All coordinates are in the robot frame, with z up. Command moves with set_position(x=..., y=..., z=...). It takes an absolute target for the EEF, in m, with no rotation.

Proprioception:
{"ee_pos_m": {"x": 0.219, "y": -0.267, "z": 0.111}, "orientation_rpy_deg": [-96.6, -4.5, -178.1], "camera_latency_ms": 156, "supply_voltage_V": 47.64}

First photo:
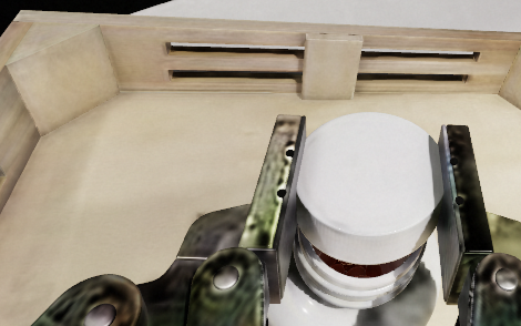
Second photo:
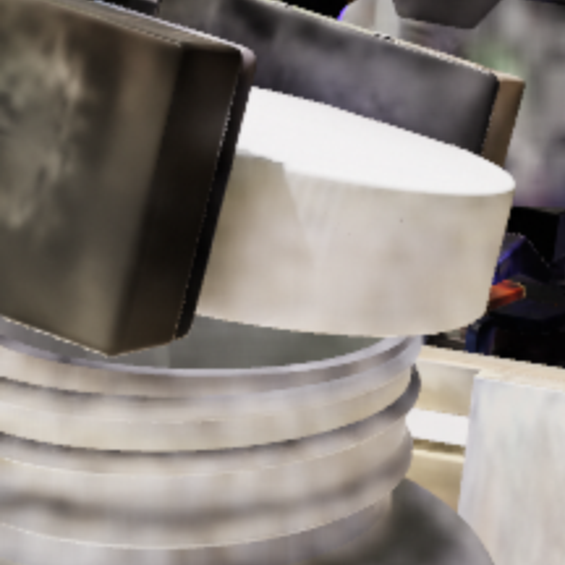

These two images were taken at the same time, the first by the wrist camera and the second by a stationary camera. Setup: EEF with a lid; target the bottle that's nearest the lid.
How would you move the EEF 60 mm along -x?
set_position(x=0.159, y=-0.267, z=0.111)

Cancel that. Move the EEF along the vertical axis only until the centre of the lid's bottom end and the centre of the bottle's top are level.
set_position(x=0.219, y=-0.267, z=0.105)
